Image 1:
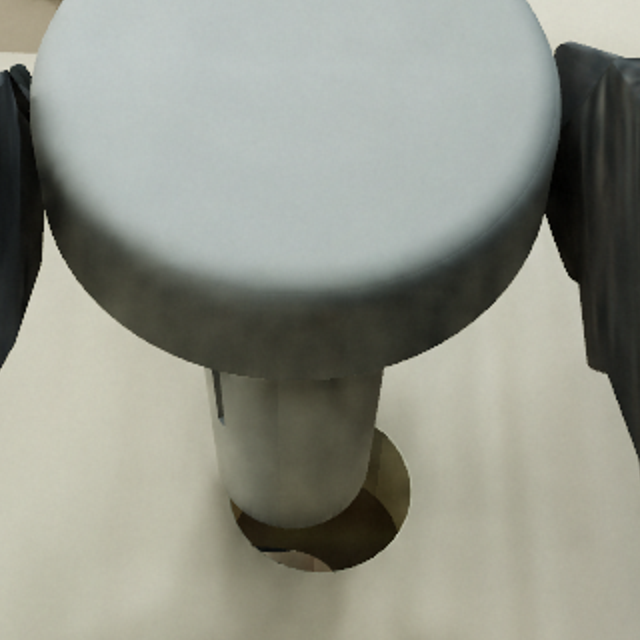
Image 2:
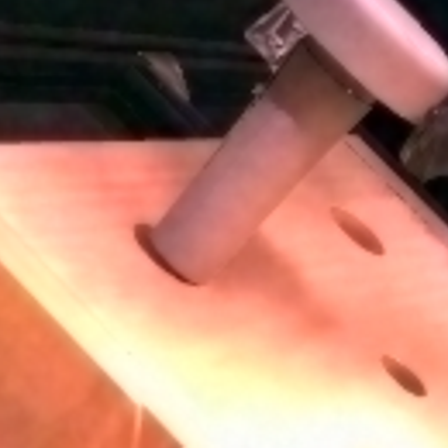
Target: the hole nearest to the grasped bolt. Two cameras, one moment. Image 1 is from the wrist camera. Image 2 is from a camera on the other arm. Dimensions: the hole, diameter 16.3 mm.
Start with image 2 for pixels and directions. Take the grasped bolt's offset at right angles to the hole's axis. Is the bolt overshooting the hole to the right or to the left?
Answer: right

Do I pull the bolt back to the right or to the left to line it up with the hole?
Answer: left

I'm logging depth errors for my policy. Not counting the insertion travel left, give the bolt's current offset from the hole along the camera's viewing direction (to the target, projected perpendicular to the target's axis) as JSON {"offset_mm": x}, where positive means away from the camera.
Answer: {"offset_mm": -2.9}

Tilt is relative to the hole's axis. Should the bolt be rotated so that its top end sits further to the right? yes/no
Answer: no

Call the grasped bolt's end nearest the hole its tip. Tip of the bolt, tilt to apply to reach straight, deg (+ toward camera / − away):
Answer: -4.9°
